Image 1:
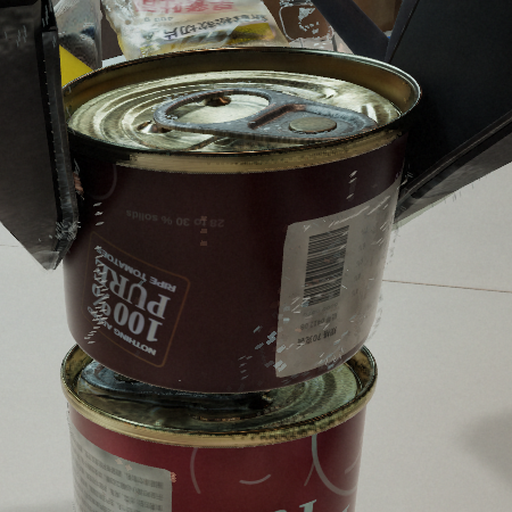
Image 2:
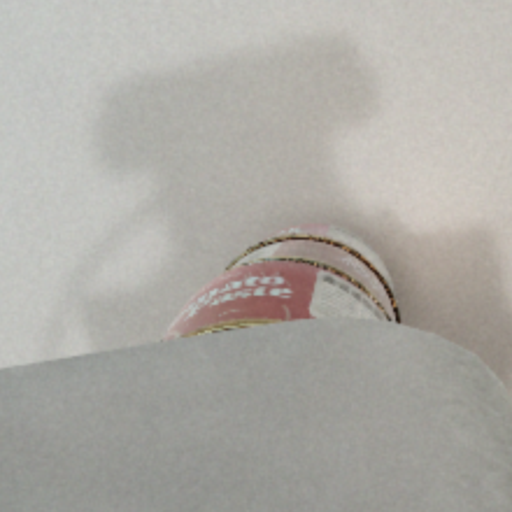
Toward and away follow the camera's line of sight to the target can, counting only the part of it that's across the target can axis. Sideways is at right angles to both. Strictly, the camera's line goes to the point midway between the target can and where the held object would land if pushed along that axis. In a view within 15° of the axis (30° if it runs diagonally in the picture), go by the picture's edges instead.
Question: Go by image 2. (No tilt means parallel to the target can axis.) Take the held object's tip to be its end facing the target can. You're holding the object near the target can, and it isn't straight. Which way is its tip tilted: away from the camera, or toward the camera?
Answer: toward

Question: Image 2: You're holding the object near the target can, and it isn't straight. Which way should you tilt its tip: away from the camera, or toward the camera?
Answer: away

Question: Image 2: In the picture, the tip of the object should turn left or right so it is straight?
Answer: right

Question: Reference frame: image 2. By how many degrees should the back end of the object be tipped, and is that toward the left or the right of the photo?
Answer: 4.0°, toward the left.

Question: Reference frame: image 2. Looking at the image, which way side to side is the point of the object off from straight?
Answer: Left

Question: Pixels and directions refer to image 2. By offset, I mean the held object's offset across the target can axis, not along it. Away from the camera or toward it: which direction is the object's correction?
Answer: Away from the camera.

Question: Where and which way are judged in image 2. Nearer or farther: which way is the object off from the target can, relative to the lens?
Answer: Nearer

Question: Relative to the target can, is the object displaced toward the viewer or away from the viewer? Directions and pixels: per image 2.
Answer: Toward the viewer
